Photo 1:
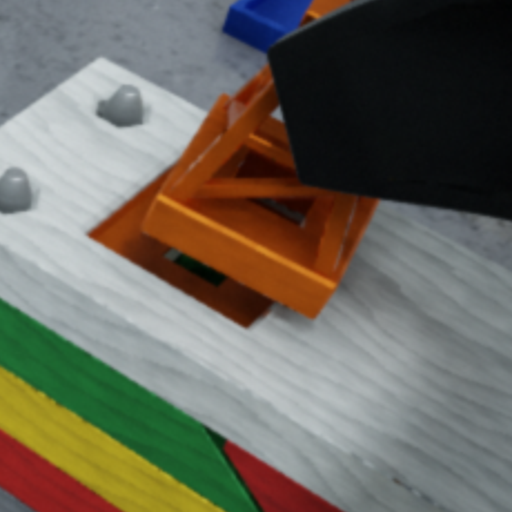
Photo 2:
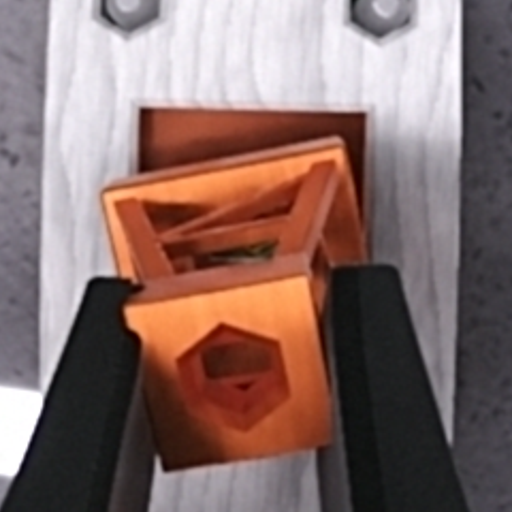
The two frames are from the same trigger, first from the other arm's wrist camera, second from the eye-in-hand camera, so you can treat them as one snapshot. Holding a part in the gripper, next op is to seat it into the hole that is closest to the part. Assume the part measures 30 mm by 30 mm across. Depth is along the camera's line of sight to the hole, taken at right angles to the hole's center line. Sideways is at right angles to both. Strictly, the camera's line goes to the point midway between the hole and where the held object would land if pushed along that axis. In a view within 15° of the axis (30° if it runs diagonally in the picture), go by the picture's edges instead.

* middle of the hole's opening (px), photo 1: (214, 232)
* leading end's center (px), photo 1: (255, 221)
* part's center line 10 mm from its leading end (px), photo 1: (282, 175)
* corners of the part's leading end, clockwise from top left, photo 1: (203, 128), (368, 211), (312, 324), (136, 233)
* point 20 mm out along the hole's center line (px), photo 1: (253, 130)
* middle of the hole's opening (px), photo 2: (250, 224)
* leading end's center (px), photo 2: (247, 271)
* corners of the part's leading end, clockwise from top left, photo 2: (108, 179), (340, 134), (383, 357), (157, 398)
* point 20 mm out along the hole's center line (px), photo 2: (249, 235)
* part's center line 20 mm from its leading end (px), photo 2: (241, 314)
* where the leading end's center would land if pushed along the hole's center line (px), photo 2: (247, 267)
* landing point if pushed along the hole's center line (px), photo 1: (244, 249)

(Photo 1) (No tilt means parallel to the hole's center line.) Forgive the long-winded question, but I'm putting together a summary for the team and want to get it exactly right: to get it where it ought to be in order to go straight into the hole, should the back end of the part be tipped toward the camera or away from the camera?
Away

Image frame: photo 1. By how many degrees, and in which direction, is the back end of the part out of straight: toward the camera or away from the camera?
3°, toward the camera

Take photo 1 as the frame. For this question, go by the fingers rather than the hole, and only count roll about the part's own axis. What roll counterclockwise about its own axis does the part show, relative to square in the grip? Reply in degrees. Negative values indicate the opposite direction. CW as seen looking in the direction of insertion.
12

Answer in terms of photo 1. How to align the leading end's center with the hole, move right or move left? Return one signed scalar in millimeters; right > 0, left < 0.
-5

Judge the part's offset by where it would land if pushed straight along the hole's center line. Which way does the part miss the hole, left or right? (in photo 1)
right

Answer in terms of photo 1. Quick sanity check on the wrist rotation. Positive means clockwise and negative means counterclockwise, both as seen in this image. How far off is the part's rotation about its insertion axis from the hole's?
-12°

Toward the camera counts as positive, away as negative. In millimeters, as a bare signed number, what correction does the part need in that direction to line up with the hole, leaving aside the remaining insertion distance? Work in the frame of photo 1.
-2

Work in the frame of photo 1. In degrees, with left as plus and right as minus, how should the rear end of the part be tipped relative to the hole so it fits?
+7°

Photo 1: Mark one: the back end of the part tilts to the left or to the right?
right
